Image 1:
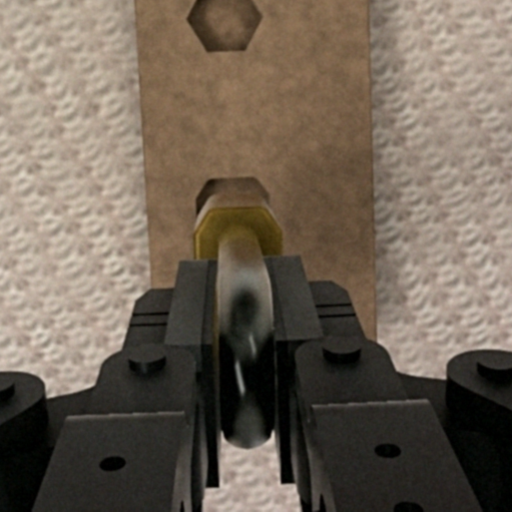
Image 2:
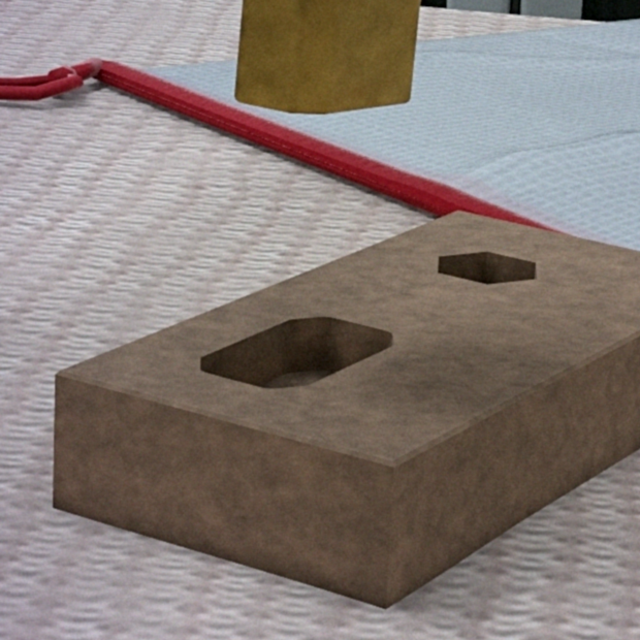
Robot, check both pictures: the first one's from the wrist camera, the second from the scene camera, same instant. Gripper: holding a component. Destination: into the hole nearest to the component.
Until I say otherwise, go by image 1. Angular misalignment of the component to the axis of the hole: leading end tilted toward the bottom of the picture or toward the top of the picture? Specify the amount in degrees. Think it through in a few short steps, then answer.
Leading end at [237, 267]
50 mm back along its center line: [241, 313]
If it were straight, that would be at [244, 339]
The difference has a component of 25.2 px toward the top of the picture
At about 5.26 px/mm, that's 25.2 / 5.26 = 4.8 mm
Its tail end leans asin(4.8 / 50) = 6° that way, so its leading end points toward the bottom of the picture
So: down, 6°
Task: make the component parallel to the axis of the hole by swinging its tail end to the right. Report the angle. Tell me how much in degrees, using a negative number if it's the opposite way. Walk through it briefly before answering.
Leading end at [237, 267]
50 mm back along its center line: [241, 313]
If it were straight, that would be at [244, 339]
The difference has a component of 3.1 px to the left
At about 5.46 px/mm, that's 3.1 / 5.46 = 0.6 mm
Its tail end leans asin(0.6 / 50) = 1° that way, so its leading end points to the right
So: 1
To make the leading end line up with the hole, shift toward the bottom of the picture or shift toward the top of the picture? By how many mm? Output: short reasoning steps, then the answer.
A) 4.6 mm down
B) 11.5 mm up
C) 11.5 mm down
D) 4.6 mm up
Leading end at [237, 267], hole at [234, 243]
Gap along the axis ≈ 42.9 mm
Pushed straight in, it lands at [232, 228]
Its miss has a component of 15.5 px toward the top of the picture
Scale that way ≈ 3.4 px/mm
Offset = 15.5 / 3.4 = 4.6 mm
So: A
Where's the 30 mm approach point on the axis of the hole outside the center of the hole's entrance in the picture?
[237, 271]
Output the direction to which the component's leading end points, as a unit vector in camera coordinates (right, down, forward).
[-0.02, -0.04, 1.00]
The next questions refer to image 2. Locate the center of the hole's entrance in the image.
[298, 351]
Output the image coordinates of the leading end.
[323, 101]
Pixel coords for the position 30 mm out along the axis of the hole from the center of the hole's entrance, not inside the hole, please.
[306, 181]
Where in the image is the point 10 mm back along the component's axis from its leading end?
[329, 41]
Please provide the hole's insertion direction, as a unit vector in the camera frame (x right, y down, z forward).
[-0.07, 0.95, 0.31]
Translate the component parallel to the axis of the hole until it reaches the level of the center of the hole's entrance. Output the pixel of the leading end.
[311, 344]
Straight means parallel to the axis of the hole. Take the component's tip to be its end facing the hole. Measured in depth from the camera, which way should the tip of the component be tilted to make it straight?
Away from the camera
